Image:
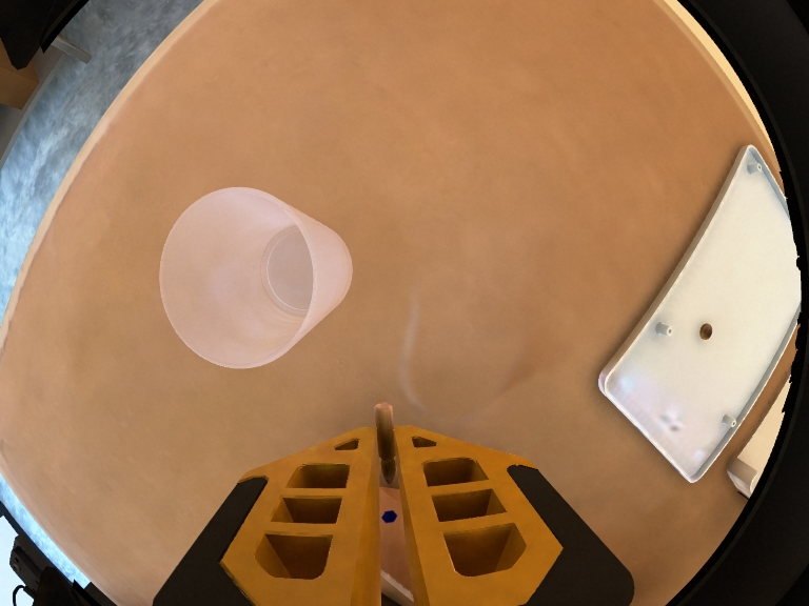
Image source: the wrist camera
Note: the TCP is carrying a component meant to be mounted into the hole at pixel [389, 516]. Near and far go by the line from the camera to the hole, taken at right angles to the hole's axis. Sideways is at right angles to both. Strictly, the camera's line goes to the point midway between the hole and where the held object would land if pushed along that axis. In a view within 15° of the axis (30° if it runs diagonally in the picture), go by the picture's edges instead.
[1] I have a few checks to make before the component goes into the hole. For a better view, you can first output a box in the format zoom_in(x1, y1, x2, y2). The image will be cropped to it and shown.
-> zoom_in(280, 360, 520, 600)
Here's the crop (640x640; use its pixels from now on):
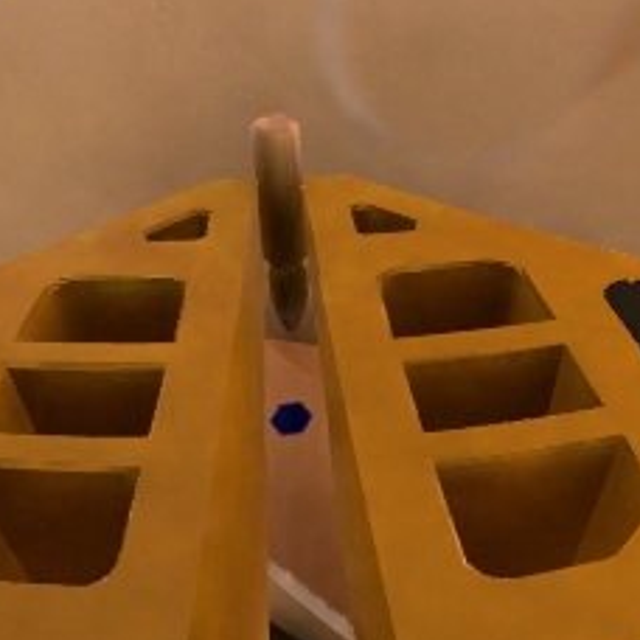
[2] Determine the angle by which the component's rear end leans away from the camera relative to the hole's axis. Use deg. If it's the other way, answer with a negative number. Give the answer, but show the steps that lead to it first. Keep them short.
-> Leading end at [292, 326]
20 mm back along its center line: [277, 168]
If it were straight, that would be at [241, 206]
The difference has a component of 27.5 px away from the camera
At about 7.64 px/mm, that's 27.5 / 7.64 = 3.6 mm
Its rear end leans asin(3.6 / 20) = 10° that way, so its leading end points toward the camera
=> 10
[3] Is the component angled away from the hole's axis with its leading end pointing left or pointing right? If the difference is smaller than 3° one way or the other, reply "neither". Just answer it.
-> Left
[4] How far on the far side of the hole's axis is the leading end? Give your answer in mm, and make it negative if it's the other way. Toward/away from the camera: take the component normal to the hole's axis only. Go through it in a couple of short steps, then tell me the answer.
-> Leading end at [292, 326], hole at [291, 418]
Gap along the axis ≈ 32.1 mm
Pushed straight in, it lands at [351, 458]
Its miss has a component of 60.3 px toward the camera
Scale that way ≈ 6.39 px/mm
Offset = 60.3 / 6.39 = 9.4 mm
=> -9.4
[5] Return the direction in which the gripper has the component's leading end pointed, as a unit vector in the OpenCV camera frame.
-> [0.05, 0.97, 0.24]
